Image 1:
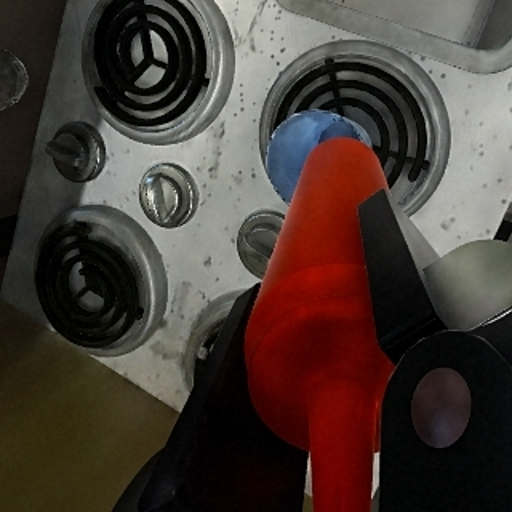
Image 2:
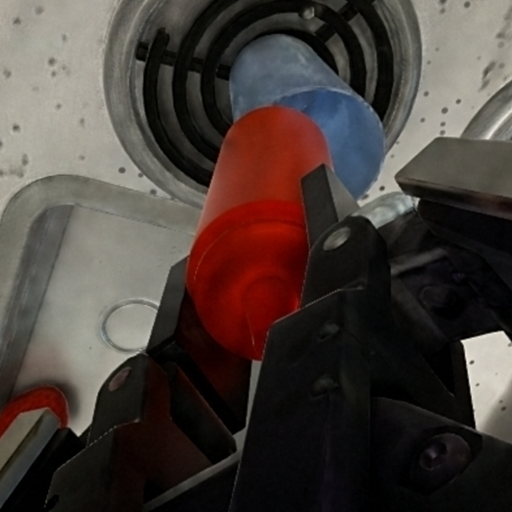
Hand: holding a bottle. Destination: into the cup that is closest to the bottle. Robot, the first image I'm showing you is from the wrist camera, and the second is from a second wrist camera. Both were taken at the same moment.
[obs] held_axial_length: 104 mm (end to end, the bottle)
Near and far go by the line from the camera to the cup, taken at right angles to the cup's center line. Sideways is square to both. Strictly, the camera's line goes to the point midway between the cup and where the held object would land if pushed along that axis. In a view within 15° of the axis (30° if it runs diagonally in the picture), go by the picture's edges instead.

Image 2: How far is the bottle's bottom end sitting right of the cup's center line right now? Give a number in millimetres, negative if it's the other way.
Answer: -11.0

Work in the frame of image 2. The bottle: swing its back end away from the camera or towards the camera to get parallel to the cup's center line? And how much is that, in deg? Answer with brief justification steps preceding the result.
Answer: Leading end at x=274, y=157
50 mm back along its center line: x=273, y=219
If it were straight, that would be at x=311, y=250
The difference has a component of 39.4 px towards the camera
At about 3.4 px/mm, that's 39.4 / 3.4 = 11.6 mm
Its back end leans asin(11.6 / 50) = 13° that way, so its leading end points away from the camera
Answer: 13° away

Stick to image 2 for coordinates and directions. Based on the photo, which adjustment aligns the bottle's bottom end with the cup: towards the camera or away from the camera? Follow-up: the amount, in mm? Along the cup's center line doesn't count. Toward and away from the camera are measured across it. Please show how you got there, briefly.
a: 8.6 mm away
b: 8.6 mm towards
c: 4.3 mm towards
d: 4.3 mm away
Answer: Image 2: leading end at x=274, y=157, cup at x=313, y=156
Image 1: leading end at x=342, y=173, cup at x=315, y=162
Let g be the gap along the axis, d the offset away from image 2's camera, and s the offset to the right in image 2
s ≈ -11.0 mm
In image 2 it looks -5.1 mm out along the axis: 0.51 g + 0.86 d + 0.04 s = -5.1
In image 1 it looks 10.1 mm across the axis (down is positive): -0.99 d - 0.14 s = 10.1
Solving: g = 5.4 mm, d = -8.6 mm
Answer: a

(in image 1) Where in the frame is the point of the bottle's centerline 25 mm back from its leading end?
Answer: x=342, y=200

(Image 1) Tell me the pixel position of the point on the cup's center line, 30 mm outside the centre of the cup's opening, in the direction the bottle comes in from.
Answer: x=291, y=176

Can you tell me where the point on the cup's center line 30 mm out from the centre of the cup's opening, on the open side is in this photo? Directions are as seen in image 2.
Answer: x=337, y=205

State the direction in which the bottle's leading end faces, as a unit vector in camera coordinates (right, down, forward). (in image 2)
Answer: [0.04, -0.28, 0.96]

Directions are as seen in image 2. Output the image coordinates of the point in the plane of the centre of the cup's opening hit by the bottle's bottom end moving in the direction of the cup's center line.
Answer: x=271, y=149

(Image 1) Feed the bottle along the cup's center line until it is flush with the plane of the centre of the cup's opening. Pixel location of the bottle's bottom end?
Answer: x=344, y=171

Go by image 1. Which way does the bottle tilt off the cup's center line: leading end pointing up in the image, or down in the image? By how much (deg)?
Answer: 10° up

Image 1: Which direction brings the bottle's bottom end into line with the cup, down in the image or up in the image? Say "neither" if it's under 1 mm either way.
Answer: up

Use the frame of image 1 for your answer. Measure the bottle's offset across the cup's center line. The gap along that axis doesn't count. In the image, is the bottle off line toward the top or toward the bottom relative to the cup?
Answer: Toward the bottom
